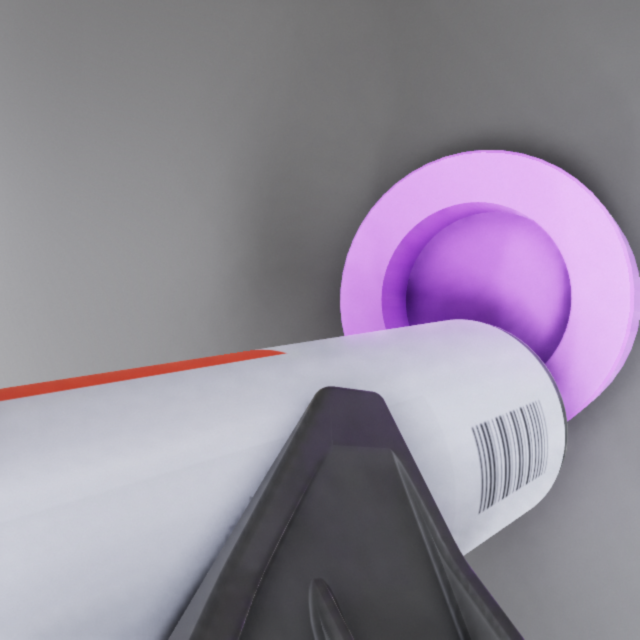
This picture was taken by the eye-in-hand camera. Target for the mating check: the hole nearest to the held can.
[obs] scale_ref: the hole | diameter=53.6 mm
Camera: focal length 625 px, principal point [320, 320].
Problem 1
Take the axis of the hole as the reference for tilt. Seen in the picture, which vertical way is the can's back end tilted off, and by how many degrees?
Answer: Down, 2°

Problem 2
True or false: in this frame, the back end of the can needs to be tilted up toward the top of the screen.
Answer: True

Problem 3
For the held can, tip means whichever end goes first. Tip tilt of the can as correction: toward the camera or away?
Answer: As correction, the tip should be tilted 13° away from the camera.

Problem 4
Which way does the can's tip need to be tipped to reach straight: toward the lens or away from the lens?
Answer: Away from the lens, by 13°.

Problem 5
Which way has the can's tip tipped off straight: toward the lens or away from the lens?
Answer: Toward the lens, by 13°.

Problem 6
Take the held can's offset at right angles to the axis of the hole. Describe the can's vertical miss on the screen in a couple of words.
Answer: Too far down
